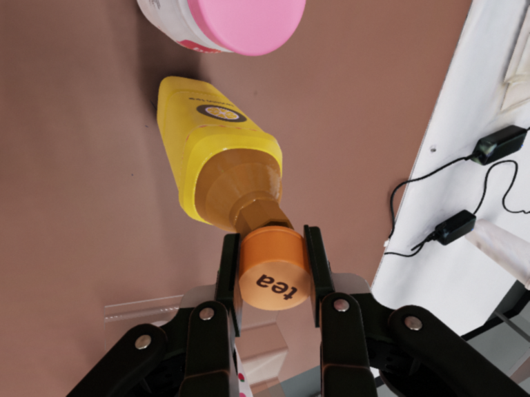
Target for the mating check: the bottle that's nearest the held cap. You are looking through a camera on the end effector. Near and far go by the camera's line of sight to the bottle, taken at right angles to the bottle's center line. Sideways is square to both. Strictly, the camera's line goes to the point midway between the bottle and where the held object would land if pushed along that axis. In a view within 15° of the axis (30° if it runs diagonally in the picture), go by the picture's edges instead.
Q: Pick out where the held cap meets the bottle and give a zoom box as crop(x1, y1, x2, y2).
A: crop(240, 200, 360, 320)
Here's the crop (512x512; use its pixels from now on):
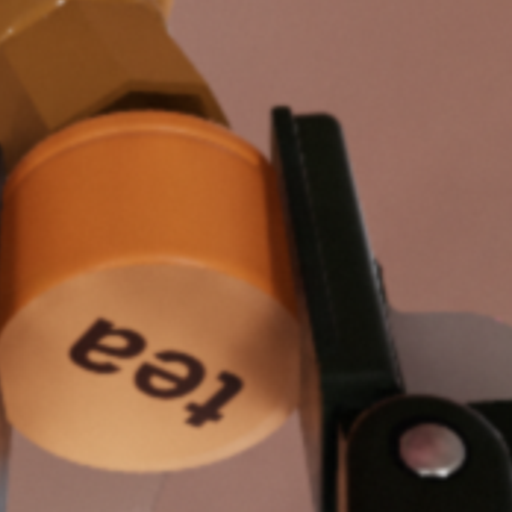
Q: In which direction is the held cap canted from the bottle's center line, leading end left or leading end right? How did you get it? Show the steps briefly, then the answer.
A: Leading end at [141, 216]
20 mm back along its center line: [149, 369]
If it were straight, that would be at [227, 354]
The difference has a component of 73.2 px left
At about 10.65 px/mm, that's 73.2 / 10.65 = 6.9 mm
Its back end leans asin(6.9 / 20) = 20° that way, so its leading end points right
=> right
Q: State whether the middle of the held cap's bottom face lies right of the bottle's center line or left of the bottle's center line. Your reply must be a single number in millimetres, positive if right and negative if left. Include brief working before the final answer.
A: Leading end at [141, 216], bottle at [132, 170]
Gap along the axis ≈ 6.4 mm
Pushed straight on, it lands at [118, 178]
Its miss has a component of 16.2 px left
Scale that way ≈ 9.04 px/mm
Offset = 16.2 / 9.04 = 1.8 mm
=> -1.8
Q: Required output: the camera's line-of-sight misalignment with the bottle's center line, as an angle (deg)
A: 48°
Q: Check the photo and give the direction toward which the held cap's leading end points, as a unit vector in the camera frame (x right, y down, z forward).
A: [-0.01, -0.57, 0.82]
